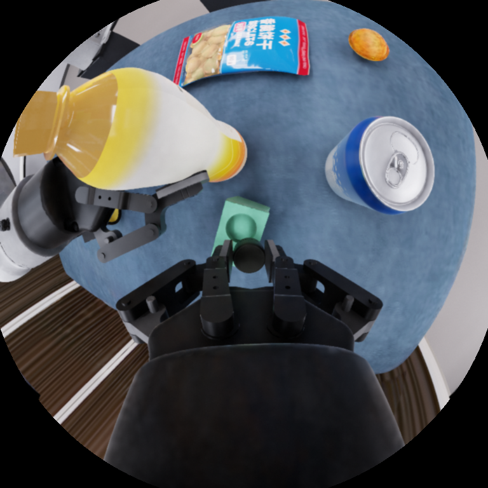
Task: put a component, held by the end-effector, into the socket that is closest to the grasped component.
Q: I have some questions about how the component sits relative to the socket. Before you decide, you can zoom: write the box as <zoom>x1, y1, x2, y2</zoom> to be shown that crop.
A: <zoom>180, 180, 290, 290</zoom>
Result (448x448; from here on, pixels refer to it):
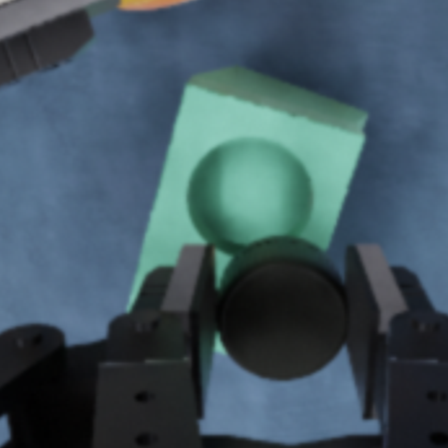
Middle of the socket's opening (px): (249, 199)
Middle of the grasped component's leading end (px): (280, 293)
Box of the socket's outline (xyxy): [186, 137, 313, 258]
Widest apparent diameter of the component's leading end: 124 px
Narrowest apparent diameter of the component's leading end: 113 px
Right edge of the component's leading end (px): (342, 291)
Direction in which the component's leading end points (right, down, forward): [-0.02, -0.35, 0.94]
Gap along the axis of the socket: 14 mm
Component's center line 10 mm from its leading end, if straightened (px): (282, 311)
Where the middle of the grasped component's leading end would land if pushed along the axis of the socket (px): (278, 271)
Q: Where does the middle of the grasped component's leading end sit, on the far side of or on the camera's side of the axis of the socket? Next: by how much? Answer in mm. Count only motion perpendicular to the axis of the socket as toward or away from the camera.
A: 19 mm to the far side
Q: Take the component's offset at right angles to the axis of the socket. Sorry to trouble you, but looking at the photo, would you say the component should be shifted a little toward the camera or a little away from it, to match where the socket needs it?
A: toward
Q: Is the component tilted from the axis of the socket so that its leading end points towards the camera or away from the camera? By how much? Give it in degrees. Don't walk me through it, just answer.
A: 0°
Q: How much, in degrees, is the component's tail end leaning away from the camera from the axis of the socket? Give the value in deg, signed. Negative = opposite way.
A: 0
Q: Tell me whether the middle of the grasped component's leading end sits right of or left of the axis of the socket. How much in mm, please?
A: 7 mm right
